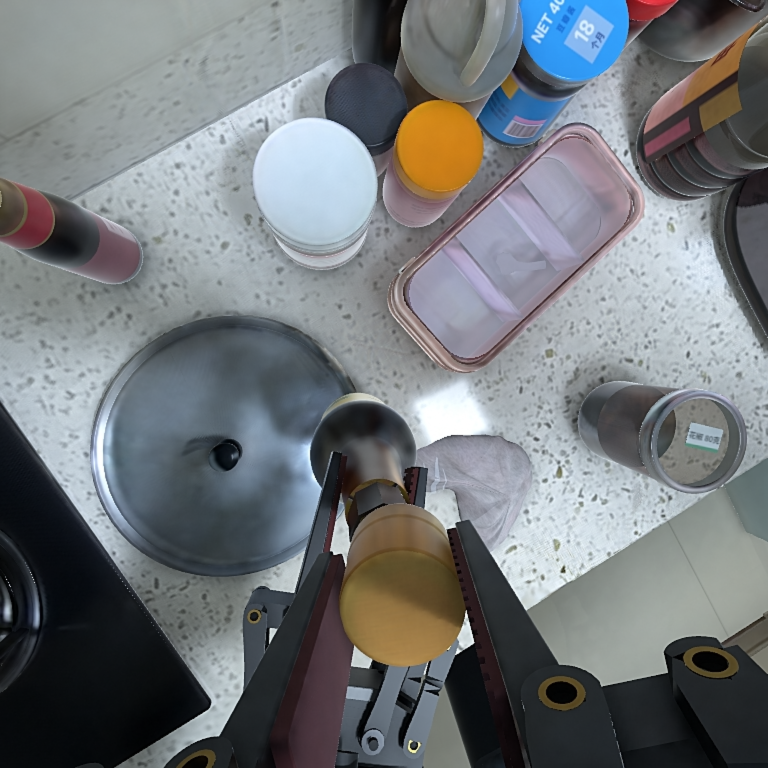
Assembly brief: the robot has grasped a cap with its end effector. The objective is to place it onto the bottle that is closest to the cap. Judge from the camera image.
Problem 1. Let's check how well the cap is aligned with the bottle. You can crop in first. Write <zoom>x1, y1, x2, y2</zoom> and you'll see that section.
<zoom>300, 430, 550, 680</zoom>
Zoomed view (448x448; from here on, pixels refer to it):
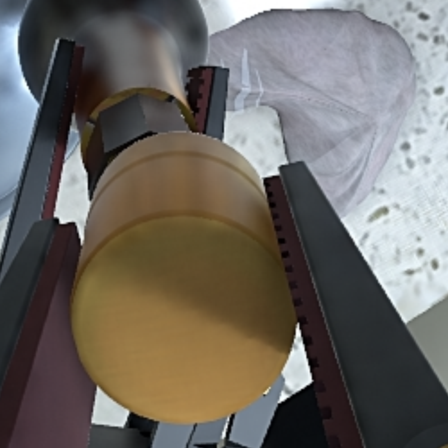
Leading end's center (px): (180, 216)
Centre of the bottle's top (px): (152, 192)
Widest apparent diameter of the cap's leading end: 180 px
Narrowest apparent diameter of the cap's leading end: 168 px
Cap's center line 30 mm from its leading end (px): (183, 314)
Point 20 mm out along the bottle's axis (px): (163, 232)
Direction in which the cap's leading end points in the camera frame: [0.02, -0.14, 0.99]
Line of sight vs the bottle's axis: 23.4°
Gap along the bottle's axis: 33 mm
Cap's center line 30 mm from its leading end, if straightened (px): (208, 303)
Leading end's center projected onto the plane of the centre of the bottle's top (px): (159, 152)
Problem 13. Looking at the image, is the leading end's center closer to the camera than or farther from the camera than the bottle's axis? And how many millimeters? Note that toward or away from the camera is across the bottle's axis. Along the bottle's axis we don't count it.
Closer, 8 mm
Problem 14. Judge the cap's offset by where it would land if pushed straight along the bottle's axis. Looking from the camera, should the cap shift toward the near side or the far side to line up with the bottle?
Far side
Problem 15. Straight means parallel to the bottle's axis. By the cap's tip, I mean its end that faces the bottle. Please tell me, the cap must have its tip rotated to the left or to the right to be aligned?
To the left.
